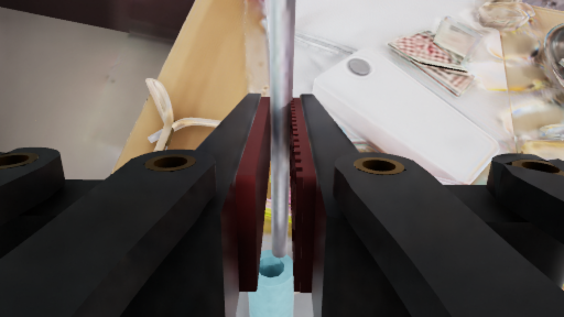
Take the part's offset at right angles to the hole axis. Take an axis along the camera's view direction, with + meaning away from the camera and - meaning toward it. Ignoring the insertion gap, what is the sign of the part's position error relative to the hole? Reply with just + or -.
+

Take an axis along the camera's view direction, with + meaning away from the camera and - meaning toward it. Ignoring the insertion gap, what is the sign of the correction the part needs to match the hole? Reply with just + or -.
-

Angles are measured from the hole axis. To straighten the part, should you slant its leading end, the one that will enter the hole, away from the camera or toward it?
toward

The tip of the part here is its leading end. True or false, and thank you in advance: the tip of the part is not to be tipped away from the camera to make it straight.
True

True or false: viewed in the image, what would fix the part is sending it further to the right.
False

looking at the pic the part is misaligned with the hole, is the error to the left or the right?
to the right
